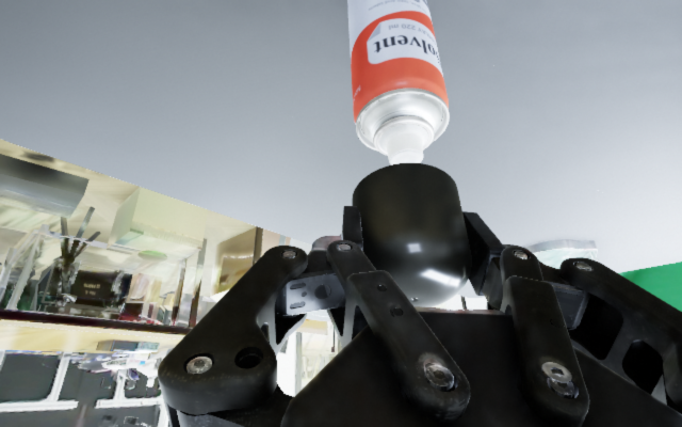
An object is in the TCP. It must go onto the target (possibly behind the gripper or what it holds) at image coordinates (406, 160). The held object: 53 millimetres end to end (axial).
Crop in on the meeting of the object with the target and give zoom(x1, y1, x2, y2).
zoom(280, 100, 550, 370)
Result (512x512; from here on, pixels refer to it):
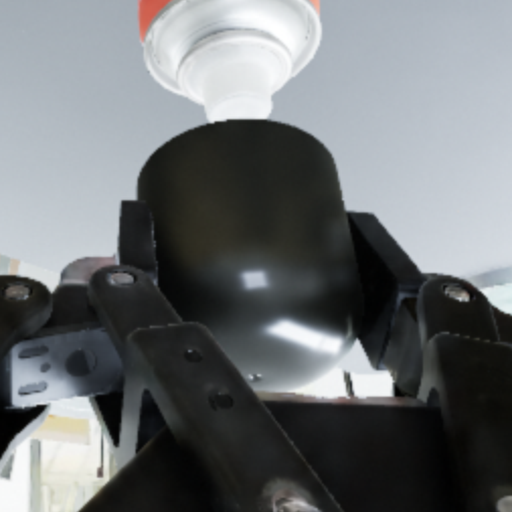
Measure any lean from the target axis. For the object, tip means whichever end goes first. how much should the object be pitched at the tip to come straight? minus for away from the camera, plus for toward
+12°
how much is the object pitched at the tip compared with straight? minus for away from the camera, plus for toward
-12°
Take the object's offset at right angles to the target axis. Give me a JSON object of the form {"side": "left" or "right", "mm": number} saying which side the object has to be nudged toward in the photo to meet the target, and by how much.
{"side": "right", "mm": 3.5}
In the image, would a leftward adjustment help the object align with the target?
No
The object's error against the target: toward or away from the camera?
Away
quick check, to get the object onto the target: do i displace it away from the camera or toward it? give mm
toward the camera, 2.9 mm
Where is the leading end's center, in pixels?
(235, 189)
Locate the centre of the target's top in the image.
(239, 114)
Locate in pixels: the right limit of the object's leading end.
(337, 177)
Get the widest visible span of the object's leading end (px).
201 px
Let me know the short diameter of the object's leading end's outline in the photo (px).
127 px
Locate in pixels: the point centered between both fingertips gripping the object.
(238, 235)
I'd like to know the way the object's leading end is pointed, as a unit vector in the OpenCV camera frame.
[0.03, -0.79, 0.61]
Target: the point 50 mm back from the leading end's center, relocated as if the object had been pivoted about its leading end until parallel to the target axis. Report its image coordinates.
(257, 379)
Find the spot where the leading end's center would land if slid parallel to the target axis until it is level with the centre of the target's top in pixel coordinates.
(227, 121)
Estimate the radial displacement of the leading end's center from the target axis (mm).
4.5 mm
